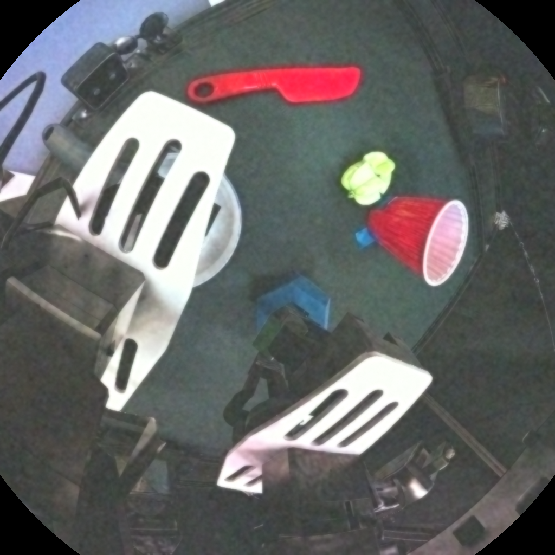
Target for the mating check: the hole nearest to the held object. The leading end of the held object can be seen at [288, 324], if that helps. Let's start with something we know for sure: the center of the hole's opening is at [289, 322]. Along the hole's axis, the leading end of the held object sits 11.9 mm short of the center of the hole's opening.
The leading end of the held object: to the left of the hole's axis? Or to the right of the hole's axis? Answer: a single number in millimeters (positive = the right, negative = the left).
2.2

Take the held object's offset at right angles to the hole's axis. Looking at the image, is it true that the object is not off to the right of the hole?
No

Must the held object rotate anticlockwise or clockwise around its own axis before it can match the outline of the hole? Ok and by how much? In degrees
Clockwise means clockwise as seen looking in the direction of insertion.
Clockwise, 3°

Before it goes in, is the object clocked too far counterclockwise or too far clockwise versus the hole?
counterclockwise

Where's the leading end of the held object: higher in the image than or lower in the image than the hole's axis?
Higher

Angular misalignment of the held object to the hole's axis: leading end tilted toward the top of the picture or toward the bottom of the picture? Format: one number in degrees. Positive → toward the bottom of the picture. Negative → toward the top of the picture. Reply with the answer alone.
2

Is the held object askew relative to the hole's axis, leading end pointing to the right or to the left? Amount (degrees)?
Right, 7°

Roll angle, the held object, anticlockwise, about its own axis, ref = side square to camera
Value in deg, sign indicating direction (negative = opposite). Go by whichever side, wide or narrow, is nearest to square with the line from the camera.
19
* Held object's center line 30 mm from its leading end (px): [274, 334]
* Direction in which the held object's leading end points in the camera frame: [0.42, -0.10, 0.90]
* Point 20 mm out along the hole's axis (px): [283, 329]
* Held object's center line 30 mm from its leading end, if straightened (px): [278, 336]
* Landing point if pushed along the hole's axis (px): [291, 320]
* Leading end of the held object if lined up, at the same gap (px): [285, 326]
